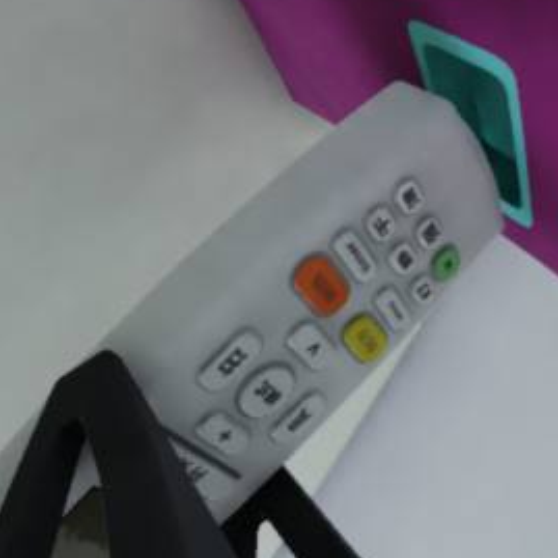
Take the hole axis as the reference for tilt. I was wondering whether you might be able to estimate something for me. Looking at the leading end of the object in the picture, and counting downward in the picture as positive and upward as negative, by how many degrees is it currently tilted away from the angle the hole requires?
-2°
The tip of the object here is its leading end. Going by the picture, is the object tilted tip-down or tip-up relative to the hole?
tip-up
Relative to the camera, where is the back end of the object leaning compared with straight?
Away from the camera
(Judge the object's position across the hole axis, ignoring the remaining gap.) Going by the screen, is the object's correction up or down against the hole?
The correction is up on the screen.
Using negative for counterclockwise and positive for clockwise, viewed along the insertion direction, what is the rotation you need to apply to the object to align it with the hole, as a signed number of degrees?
+9°
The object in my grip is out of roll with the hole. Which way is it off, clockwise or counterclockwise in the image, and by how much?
Counterclockwise, by 9°.
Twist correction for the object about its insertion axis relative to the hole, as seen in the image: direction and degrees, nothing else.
clockwise 9°
